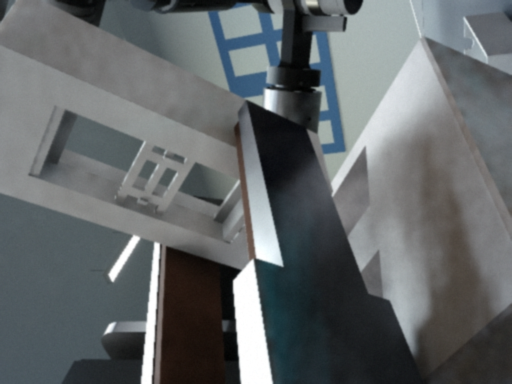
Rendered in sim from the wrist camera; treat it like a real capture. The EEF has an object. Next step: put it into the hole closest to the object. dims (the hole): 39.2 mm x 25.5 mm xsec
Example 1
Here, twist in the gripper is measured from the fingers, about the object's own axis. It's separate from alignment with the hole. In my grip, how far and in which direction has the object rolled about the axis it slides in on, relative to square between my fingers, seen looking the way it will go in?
3° counterclockwise
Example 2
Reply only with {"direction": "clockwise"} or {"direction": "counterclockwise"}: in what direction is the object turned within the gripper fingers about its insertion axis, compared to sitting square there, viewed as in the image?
{"direction": "counterclockwise"}
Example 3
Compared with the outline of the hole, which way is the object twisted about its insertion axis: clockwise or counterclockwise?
It's twisted counterclockwise.
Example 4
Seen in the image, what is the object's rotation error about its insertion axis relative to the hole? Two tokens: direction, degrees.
anticlockwise 3
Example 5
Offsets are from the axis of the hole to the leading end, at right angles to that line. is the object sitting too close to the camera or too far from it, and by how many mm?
too close to the camera, 2 mm
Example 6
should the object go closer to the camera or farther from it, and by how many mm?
farther from the camera, 2 mm
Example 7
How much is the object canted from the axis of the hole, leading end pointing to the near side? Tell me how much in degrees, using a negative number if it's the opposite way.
-16
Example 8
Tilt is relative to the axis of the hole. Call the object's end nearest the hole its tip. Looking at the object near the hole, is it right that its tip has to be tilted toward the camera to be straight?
Yes
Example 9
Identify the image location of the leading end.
(290, 208)
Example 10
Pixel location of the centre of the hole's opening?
(334, 222)
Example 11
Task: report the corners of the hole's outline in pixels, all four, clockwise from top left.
(365, 144), (372, 200), (304, 298), (306, 237)
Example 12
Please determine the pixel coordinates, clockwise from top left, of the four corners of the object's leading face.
(320, 135), (340, 187), (261, 279), (252, 223)
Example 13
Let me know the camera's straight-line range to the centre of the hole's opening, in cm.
13.6 cm
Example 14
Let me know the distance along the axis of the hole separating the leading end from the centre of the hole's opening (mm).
14
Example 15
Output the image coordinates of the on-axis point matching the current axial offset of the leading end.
(289, 205)
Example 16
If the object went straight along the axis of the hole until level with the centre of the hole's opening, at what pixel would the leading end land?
(335, 225)
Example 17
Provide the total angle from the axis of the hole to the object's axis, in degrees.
16
